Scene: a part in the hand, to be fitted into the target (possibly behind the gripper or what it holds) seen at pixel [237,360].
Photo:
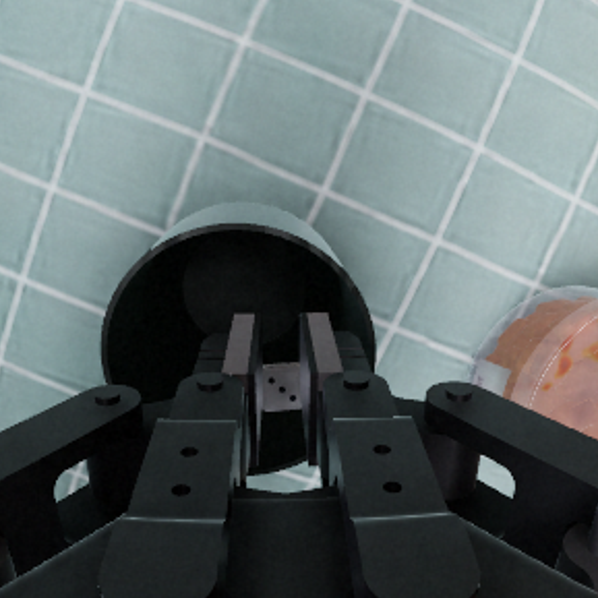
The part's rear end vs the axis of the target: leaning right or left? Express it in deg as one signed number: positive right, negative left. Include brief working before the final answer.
Leading end at (281, 383)
10 mm back along its center line: (282, 388)
If it were straight, that would be at (282, 400)
The difference has a component of 0.7 px left
At about 3.94 px/mm, that's 0.7 / 3.94 = 0.2 mm
Its rear end leans asin(0.2 / 10) = 1° that way, so its leading end points right
Answer: -1
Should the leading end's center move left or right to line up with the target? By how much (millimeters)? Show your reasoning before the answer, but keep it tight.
Leading end at (281, 383), target at (237, 360)
Gap along the axis ≈ 4.7 mm
Pushed straight in, it lands at (280, 376)
Its miss has a component of 43.7 px right
Scale that way ≈ 3.65 px/mm
Offset = 43.7 / 3.65 = 12.0 mm
Answer: 12.0 mm left
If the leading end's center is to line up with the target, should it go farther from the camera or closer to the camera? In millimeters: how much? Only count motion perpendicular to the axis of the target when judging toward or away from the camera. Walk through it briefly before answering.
Leading end at (281, 383), target at (237, 360)
Gap along the axis ≈ 4.7 mm
Pushed straight in, it lands at (280, 376)
Its miss has a component of 15.2 px farther from the camera
Scale that way ≈ 3.31 px/mm
Offset = 15.2 / 3.31 = 4.6 mm
Answer: 4.6 mm closer
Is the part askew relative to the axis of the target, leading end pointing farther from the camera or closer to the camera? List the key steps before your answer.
If it were straight, the part would be seen about 26° from end-on
It's seen about 8° from end-on
Its rear end leans 26 - 8 = 18° closer to the camera, so its leading end points farther from the camera
Answer: farther
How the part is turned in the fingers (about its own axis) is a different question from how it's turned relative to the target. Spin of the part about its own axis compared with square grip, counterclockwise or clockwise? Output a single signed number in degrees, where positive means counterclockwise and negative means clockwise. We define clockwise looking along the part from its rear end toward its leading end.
4
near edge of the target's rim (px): (237, 229)
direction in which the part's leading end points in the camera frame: [0.00, 0.08, 1.00]
